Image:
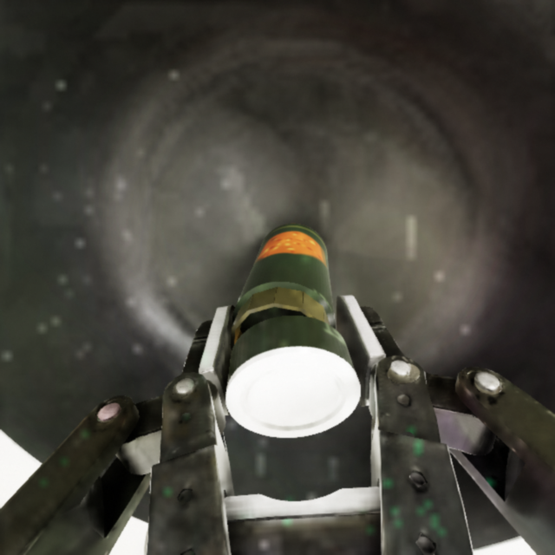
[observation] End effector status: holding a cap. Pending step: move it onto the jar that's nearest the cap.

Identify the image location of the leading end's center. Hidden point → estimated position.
[289, 362]
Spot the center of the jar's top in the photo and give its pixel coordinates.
[280, 347]
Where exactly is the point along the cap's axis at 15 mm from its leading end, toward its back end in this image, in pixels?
[293, 401]
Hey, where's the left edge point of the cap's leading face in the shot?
[229, 360]
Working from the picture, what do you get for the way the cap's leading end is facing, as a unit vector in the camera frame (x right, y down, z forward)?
[-0.04, -0.51, 0.86]
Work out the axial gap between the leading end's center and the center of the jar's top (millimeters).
4 mm
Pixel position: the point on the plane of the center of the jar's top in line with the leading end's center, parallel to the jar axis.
[290, 353]
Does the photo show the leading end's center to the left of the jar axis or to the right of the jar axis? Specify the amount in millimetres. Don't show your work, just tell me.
right, 4 mm
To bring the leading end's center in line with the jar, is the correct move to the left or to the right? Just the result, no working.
left
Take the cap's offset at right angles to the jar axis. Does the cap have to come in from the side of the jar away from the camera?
Yes
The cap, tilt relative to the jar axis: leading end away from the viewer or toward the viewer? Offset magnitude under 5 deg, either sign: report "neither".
neither
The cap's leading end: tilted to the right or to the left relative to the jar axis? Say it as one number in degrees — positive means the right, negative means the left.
-9.3
